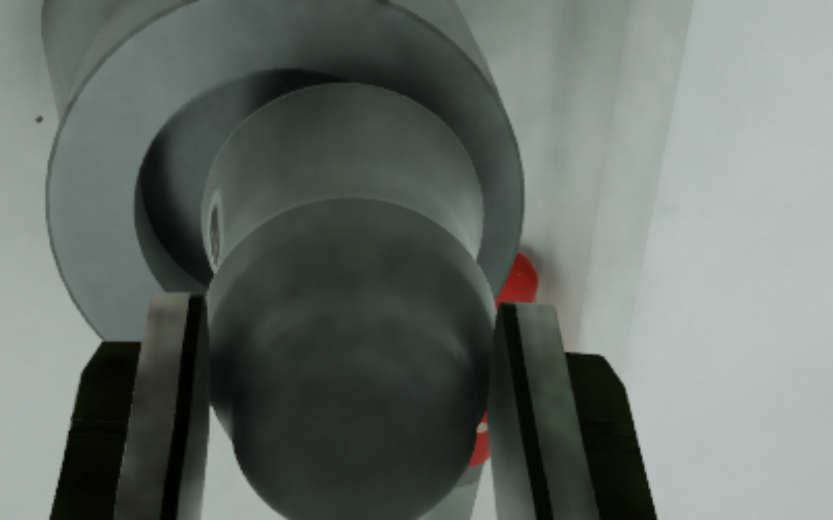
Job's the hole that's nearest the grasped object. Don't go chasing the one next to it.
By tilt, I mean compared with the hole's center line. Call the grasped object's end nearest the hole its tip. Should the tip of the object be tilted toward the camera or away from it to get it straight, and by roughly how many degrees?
Toward the camera, 4°
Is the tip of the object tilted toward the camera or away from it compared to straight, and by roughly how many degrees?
Away from the camera, 4°
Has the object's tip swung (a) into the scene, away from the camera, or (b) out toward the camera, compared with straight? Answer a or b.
a
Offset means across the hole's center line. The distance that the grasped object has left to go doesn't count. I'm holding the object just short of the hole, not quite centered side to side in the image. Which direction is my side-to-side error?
Rightward.
